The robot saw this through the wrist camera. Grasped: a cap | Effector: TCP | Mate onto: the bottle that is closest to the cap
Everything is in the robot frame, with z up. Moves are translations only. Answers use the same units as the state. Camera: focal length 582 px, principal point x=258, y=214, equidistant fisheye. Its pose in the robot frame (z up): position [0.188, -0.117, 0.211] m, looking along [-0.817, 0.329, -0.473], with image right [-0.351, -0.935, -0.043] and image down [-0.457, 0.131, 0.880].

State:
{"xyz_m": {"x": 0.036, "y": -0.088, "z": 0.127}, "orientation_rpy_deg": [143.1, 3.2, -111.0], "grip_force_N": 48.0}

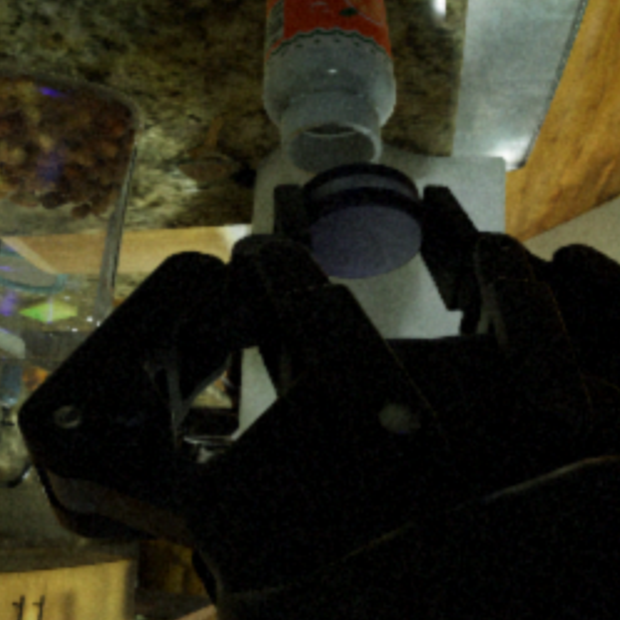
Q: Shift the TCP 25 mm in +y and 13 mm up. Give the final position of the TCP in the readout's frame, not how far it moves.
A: {"x": 0.036, "y": -0.063, "z": 0.140}
